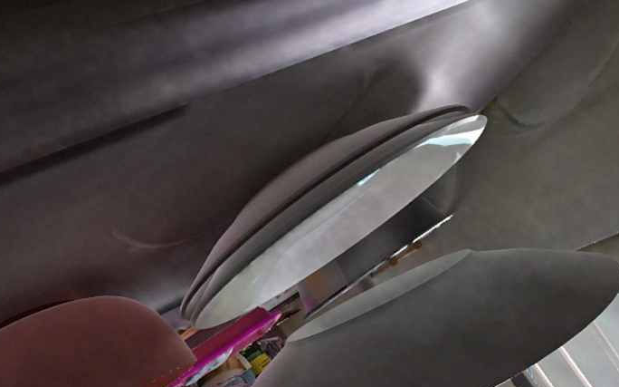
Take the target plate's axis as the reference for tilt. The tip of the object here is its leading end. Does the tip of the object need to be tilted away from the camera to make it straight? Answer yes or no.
yes
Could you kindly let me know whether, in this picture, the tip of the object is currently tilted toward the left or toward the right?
The tip is tilted toward the right.
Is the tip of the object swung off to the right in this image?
Yes.
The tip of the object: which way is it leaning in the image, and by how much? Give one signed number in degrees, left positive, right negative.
-8°
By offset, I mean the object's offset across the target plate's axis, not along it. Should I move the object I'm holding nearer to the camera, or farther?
I should move it farther.
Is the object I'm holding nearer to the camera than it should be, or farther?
It's nearer than it should be.
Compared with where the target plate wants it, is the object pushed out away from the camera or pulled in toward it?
Pulled in
